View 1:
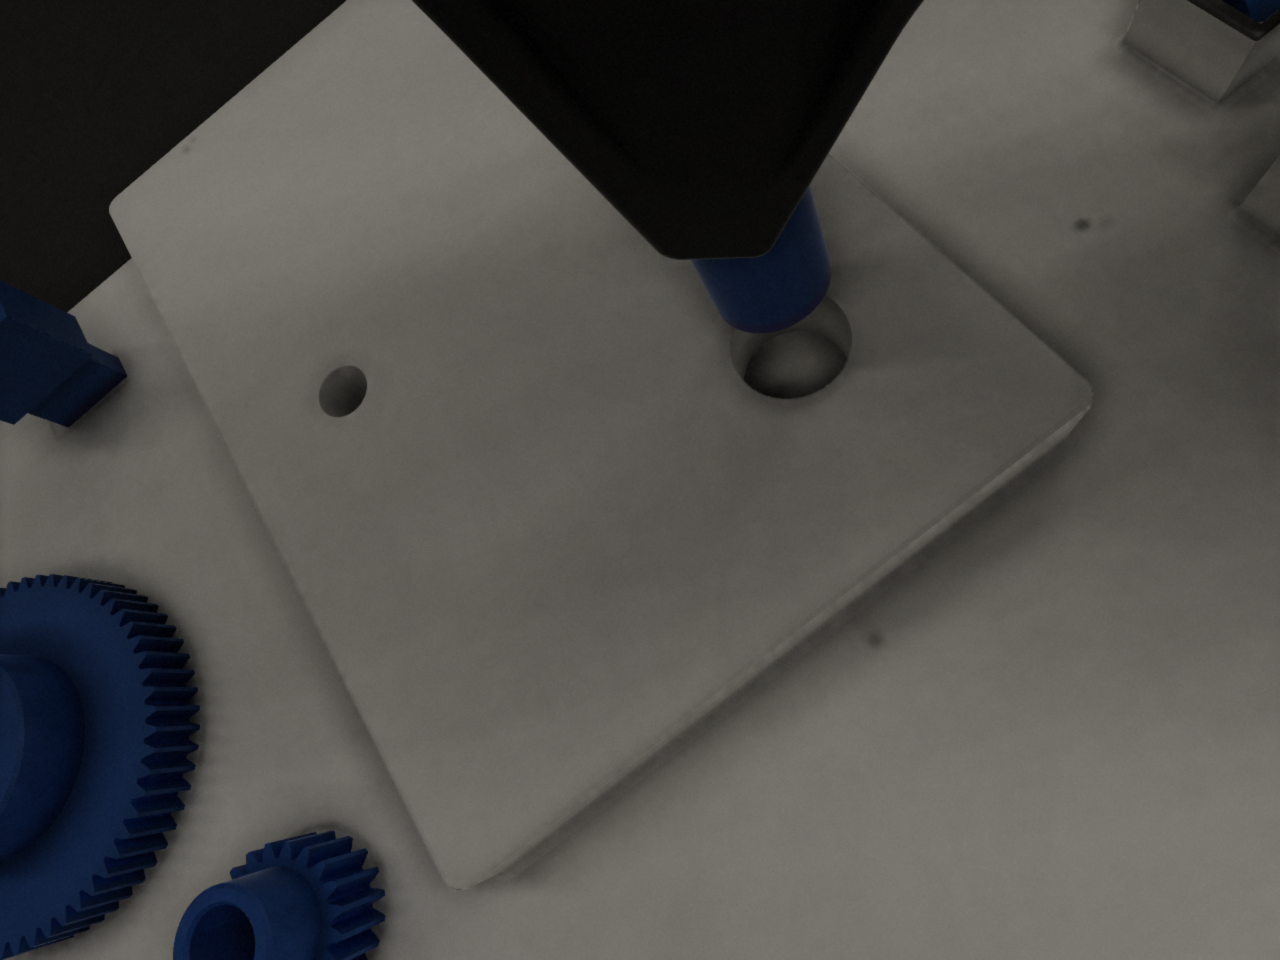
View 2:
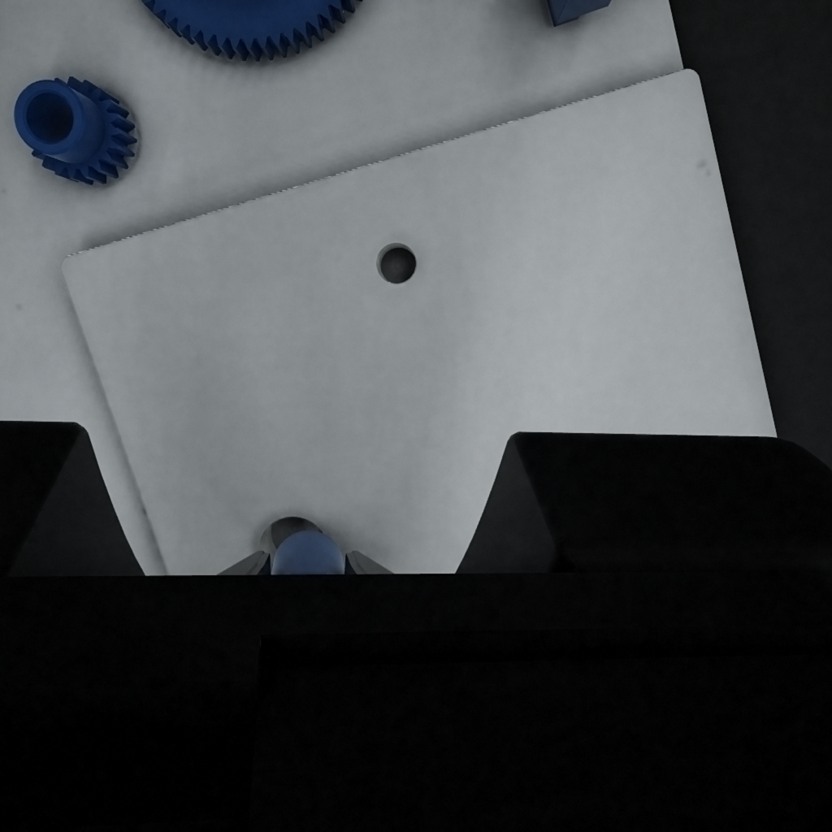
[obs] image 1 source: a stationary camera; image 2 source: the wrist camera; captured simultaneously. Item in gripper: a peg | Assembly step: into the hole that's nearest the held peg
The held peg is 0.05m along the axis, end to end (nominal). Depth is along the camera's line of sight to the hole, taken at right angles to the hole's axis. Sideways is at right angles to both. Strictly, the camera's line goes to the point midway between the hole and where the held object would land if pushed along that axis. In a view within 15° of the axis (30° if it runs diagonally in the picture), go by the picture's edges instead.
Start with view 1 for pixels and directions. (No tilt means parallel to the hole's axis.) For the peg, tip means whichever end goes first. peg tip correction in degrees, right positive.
-7
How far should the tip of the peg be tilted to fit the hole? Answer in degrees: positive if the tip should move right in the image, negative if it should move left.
-7°
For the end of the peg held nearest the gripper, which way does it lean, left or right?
left
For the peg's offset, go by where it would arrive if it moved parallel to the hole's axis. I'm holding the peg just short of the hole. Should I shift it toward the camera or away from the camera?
I should shift it toward the camera.
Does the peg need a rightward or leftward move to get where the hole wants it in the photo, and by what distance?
Rightward, 0.9 mm
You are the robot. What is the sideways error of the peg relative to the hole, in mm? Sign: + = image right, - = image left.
-0.9 mm
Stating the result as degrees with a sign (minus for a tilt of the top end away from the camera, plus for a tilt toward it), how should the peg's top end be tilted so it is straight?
+7°
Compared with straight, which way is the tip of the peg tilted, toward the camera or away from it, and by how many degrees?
Toward the camera, 7°
